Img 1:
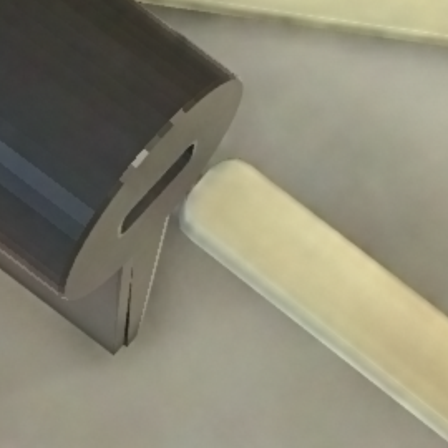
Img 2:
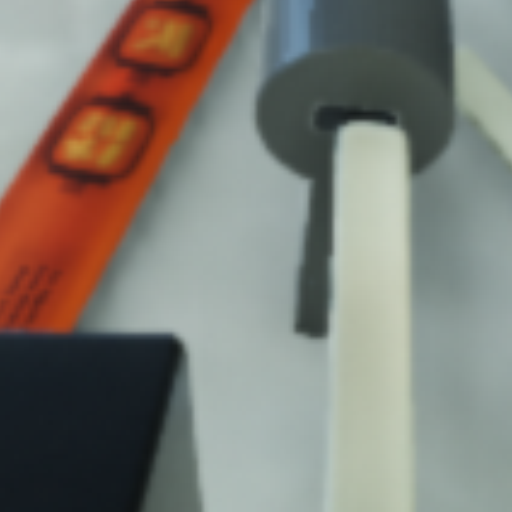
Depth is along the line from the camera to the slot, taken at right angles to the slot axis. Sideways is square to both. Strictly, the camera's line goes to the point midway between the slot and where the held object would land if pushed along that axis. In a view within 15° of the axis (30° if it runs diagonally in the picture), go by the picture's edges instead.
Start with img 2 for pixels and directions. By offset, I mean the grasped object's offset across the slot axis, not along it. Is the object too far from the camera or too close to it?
Too close to the camera, by 2.2 mm.
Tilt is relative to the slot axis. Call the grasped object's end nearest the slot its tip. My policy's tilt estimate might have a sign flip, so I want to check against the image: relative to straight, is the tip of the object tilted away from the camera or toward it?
The tip is tilted toward the camera.
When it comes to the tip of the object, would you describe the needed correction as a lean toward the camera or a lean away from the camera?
Away
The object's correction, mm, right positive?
-2.3 mm
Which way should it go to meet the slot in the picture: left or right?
Left
